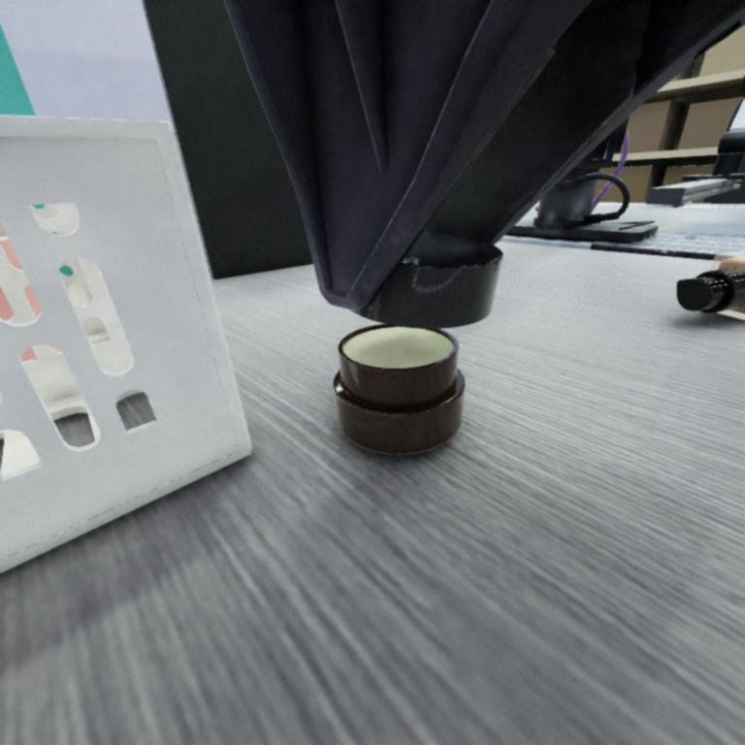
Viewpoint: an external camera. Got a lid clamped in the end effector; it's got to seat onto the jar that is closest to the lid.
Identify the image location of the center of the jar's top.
(397, 343)
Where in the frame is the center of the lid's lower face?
(415, 299)
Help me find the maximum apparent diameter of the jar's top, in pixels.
120
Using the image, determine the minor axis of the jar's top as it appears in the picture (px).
48
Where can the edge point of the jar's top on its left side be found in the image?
(338, 343)
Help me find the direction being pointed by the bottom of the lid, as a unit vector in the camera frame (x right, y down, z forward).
[-0.04, 0.86, 0.51]
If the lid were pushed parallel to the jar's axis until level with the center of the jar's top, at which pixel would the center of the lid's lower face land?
(415, 347)
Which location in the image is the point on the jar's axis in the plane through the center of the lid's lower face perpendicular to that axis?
(396, 295)
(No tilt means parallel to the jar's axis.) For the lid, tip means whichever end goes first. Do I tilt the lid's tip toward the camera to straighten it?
Yes.
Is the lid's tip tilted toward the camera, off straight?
No.
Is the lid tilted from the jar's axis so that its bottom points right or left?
Left
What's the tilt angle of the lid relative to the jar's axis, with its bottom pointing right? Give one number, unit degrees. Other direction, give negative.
-5
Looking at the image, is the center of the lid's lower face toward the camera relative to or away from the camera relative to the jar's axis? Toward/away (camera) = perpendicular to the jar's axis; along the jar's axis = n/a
Toward
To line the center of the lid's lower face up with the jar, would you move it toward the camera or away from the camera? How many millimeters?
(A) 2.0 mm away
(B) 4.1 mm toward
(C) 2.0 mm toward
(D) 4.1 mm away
D
